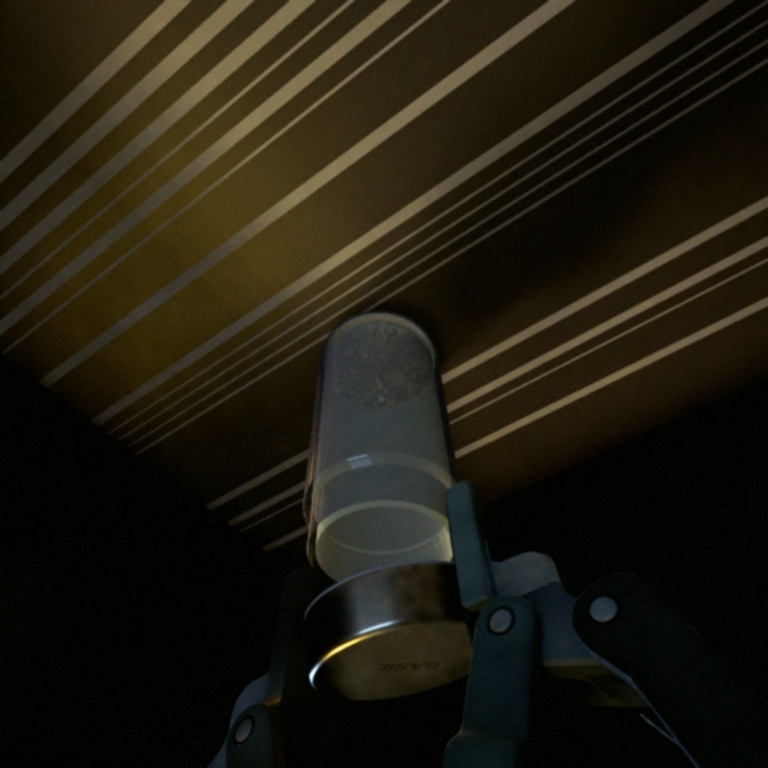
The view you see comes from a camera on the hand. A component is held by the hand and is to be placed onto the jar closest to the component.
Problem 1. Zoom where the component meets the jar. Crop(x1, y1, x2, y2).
crop(240, 380, 540, 680)
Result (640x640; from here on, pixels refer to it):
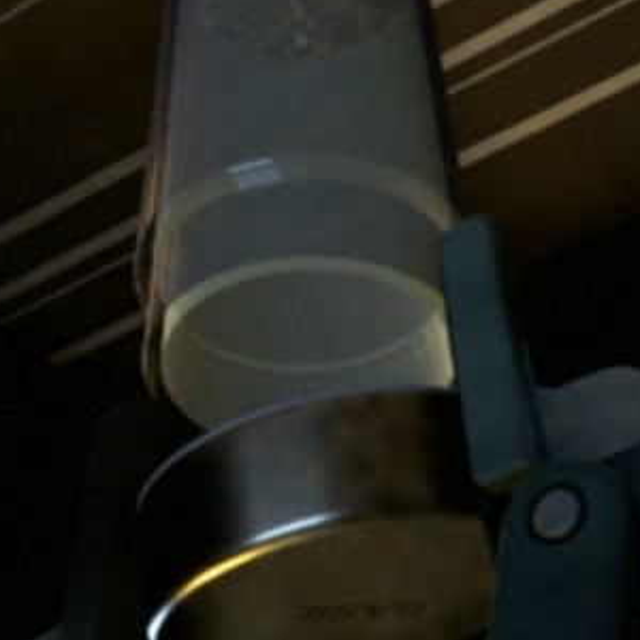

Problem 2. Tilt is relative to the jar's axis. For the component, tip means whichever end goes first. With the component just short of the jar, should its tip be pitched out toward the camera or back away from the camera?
Back away from the camera

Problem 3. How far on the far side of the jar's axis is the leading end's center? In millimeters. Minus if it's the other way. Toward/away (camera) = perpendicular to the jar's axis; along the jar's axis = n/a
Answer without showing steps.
+5

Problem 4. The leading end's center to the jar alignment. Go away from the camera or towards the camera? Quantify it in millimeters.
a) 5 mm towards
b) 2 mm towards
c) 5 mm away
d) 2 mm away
a

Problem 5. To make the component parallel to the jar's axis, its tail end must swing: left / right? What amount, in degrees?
left, 9 degrees

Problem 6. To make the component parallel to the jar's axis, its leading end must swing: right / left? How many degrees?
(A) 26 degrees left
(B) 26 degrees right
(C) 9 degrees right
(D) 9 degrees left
C

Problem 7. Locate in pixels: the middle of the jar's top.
[306, 288]

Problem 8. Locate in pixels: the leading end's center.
[332, 484]

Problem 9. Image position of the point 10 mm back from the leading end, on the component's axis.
[350, 573]

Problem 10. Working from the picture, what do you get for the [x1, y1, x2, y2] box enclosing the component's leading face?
[135, 382, 522, 567]

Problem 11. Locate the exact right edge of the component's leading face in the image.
[521, 448]

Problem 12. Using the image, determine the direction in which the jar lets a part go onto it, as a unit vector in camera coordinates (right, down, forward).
[-0.02, -0.60, 0.80]

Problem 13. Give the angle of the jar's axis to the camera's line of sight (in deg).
50 degrees

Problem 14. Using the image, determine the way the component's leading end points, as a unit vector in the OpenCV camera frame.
[-0.18, -0.70, 0.69]

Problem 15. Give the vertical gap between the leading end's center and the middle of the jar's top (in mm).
25 mm

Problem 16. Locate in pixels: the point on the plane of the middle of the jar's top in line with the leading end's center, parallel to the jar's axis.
[325, 311]

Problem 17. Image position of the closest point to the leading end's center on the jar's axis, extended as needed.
[311, 461]

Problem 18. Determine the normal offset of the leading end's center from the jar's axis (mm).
5 mm
